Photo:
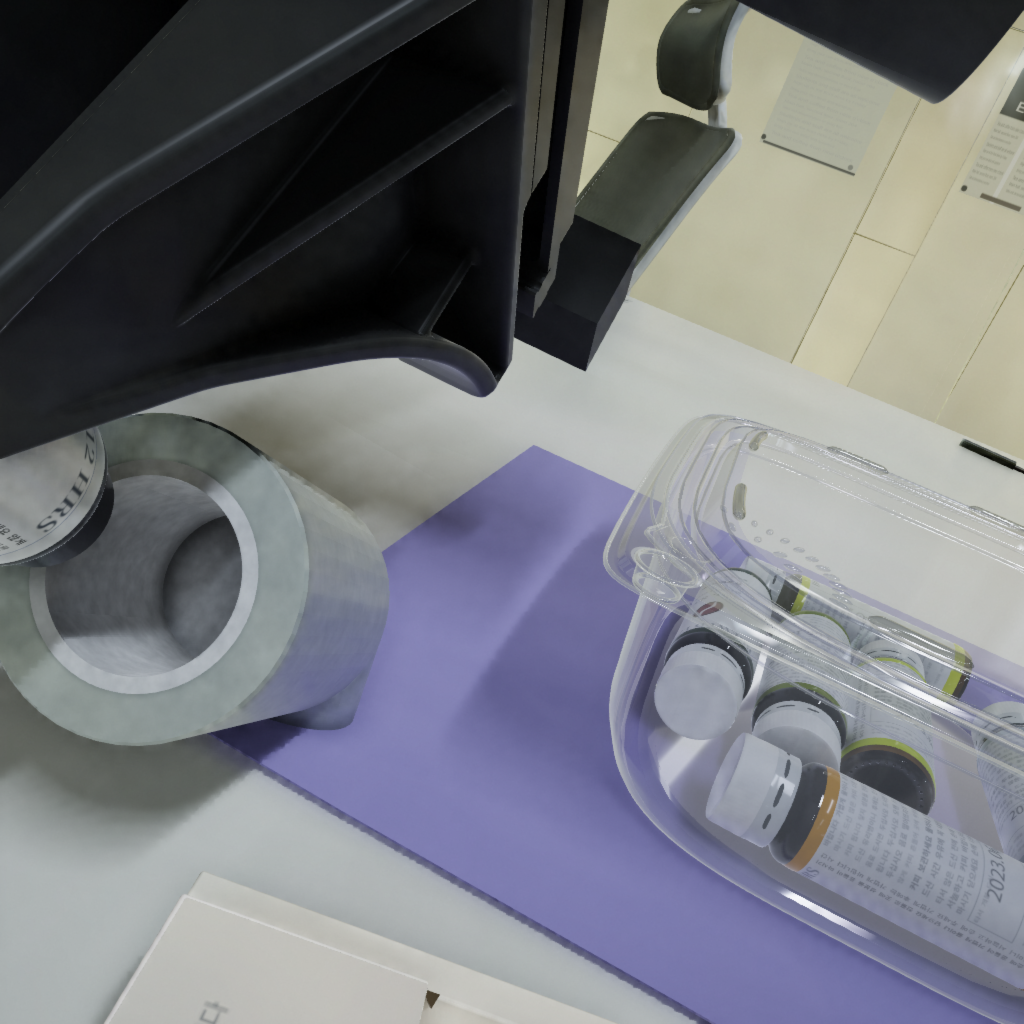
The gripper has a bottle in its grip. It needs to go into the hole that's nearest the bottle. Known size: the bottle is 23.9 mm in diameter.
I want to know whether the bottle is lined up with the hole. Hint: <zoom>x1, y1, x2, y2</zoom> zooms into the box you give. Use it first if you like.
<zoom>0, 340, 530, 870</zoom>
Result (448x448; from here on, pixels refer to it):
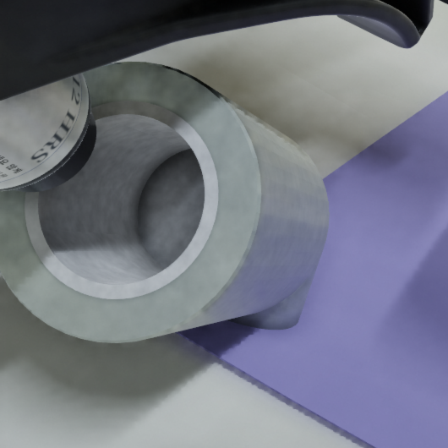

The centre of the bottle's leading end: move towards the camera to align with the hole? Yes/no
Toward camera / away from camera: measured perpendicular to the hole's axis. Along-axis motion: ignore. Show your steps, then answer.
Leading end at (39, 139), hole at (120, 198)
Gap along the axis ≈ 12.5 mm
Pushed straight in, it lands at (80, 150)
Its miss has a component of 52.1 px away from the camera
Scale that way ≈ 5.5 px/mm
Offset = 52.1 / 5.5 = 9.5 mm
So: yes

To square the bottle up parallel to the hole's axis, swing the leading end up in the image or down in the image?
up

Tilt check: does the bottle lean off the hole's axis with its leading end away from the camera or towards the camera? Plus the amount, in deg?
3° away

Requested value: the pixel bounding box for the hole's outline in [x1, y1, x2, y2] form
[38, 114, 204, 284]

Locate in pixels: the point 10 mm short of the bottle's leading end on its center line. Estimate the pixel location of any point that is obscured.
(9, 114)

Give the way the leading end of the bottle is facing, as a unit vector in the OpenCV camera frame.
[-0.04, 0.35, 0.94]

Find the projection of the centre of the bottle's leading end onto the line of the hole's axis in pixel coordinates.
(83, 191)
